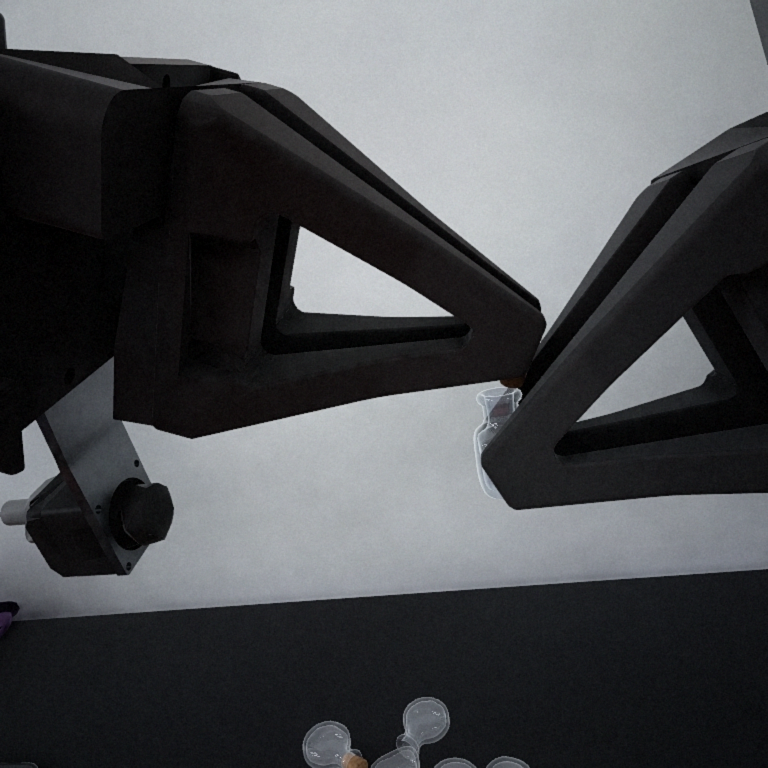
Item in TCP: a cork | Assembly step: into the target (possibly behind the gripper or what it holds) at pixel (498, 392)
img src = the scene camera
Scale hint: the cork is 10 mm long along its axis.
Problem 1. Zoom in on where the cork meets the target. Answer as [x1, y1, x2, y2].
[440, 340, 550, 450]
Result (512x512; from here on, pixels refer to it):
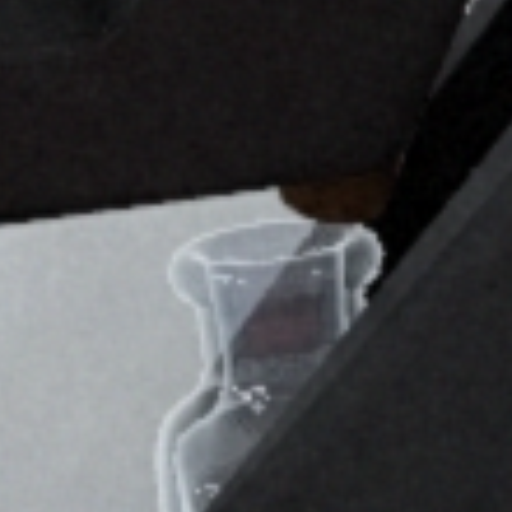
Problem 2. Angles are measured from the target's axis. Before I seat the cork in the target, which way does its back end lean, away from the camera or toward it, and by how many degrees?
Toward the camera, by 5 degrees.
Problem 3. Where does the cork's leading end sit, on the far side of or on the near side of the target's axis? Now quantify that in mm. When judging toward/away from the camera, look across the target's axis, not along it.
far side, 0.7 mm
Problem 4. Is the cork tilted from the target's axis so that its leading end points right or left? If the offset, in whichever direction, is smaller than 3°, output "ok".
left
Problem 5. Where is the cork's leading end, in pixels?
(329, 212)
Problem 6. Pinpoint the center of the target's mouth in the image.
(271, 243)
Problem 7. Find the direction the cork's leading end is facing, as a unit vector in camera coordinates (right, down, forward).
[-0.07, 0.94, 0.32]
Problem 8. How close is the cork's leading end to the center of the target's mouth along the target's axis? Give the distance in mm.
1.1 mm
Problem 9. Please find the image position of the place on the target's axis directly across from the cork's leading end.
(269, 221)
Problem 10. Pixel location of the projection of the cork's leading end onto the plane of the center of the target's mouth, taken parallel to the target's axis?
(331, 234)
